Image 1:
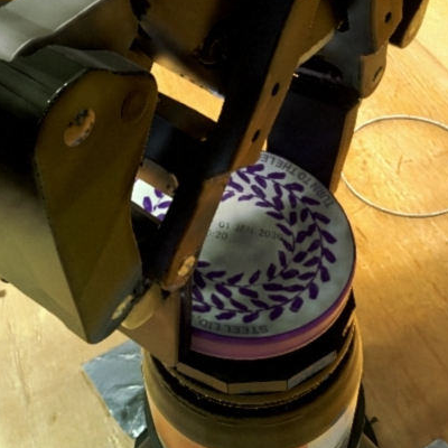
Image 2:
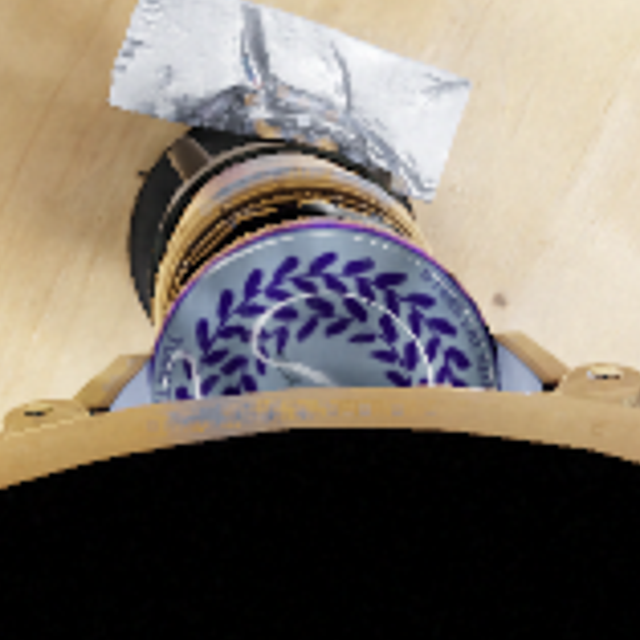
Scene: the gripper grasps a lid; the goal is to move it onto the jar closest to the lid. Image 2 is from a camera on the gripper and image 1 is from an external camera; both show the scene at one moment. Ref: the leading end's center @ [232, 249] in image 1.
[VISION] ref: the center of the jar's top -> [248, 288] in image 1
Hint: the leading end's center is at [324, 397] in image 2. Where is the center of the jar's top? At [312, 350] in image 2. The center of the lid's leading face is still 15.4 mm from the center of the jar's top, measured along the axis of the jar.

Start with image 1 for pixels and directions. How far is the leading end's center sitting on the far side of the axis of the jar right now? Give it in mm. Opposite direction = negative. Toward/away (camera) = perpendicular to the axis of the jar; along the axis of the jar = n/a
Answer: 3
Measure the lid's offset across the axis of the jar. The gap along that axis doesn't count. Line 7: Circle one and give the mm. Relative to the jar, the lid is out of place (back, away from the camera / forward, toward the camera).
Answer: Back, away from the camera, 3 mm
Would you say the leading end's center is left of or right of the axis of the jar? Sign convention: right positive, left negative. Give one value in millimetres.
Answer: -4
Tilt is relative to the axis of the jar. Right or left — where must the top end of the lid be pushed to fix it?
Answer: It must be pushed to the left.
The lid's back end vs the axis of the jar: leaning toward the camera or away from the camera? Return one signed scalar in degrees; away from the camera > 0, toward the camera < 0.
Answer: -2
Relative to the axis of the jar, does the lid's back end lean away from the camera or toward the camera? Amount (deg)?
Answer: 2° toward
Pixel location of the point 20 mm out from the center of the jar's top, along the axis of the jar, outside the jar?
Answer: [247, 245]
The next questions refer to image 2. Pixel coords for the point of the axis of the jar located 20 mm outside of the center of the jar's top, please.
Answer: [323, 381]
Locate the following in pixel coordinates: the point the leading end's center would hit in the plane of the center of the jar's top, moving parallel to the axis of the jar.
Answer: [316, 372]
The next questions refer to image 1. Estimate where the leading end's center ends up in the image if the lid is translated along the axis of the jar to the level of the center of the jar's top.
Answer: [234, 281]
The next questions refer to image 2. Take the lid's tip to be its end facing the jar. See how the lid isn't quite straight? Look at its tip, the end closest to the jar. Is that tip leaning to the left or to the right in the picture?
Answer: Right
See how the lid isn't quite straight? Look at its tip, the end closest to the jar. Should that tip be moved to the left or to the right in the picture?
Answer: Left
